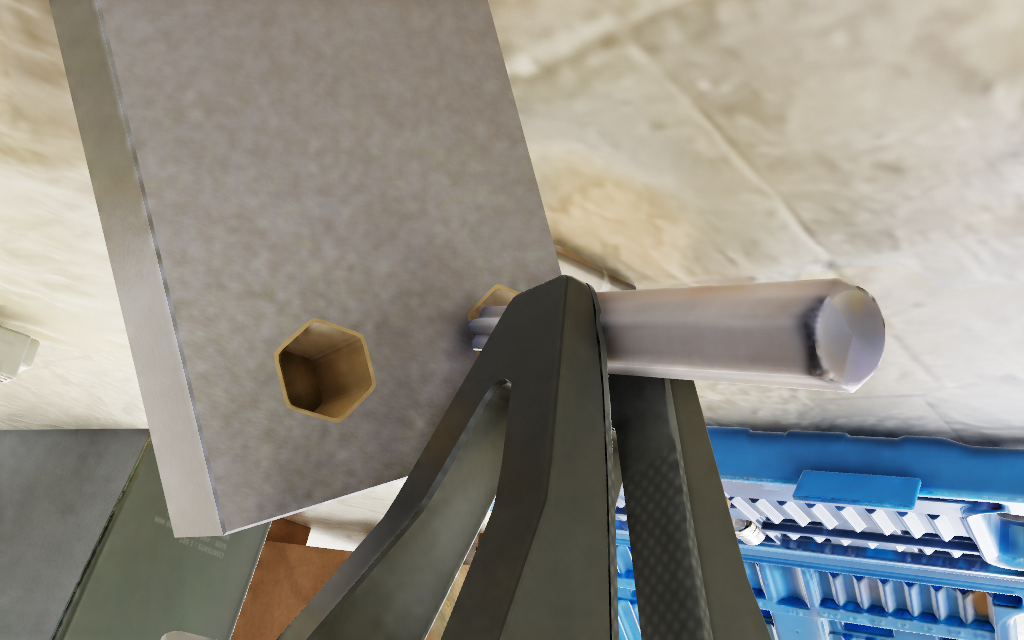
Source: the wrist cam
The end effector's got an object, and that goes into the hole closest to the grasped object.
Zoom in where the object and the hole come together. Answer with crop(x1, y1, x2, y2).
crop(390, 250, 590, 450)
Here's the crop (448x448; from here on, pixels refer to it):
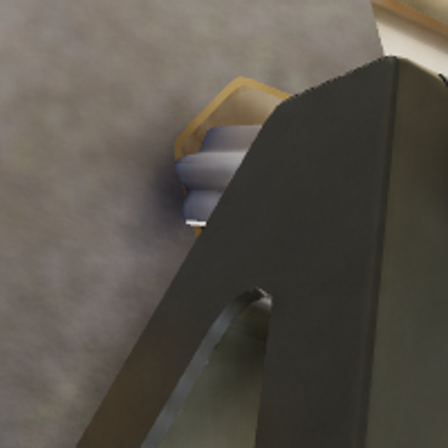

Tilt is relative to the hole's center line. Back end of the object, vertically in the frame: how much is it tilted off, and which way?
9°, down

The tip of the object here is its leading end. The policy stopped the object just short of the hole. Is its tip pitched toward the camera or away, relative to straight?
Its tip is pitched away from the camera.

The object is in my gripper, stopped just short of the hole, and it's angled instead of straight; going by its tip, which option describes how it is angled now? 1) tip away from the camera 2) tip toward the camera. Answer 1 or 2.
1

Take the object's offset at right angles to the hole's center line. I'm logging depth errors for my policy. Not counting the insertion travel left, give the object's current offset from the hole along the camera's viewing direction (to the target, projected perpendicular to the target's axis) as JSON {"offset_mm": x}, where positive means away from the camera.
{"offset_mm": -5}

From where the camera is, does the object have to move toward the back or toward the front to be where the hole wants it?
back
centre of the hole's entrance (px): [266, 179]
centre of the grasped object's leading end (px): [218, 183]
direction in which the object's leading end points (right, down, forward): [-0.48, 0.01, 0.88]
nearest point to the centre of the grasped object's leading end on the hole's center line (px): [273, 176]
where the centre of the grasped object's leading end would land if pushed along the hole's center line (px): [211, 185]
